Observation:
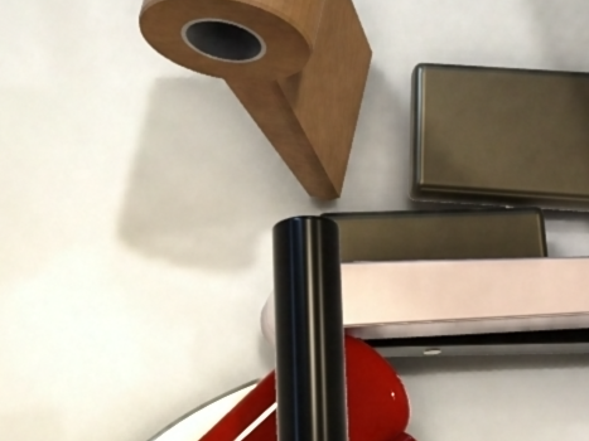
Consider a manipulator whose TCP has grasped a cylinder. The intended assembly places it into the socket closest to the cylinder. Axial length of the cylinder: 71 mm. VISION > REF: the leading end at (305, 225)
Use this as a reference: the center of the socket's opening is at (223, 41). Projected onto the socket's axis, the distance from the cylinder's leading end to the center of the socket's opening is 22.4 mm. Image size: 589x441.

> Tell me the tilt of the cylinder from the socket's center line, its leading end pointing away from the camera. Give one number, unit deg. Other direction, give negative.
1
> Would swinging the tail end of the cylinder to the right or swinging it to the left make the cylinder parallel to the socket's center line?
left
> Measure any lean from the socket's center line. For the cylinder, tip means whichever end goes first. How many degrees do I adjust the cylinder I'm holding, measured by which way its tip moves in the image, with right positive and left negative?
14°
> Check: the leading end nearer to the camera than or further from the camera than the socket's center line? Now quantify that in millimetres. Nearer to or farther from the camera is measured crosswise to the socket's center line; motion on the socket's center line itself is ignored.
further, 1.7 mm
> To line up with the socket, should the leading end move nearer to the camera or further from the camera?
nearer
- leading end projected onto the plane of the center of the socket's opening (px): (340, 70)
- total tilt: 14°
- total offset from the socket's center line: 16.2 mm
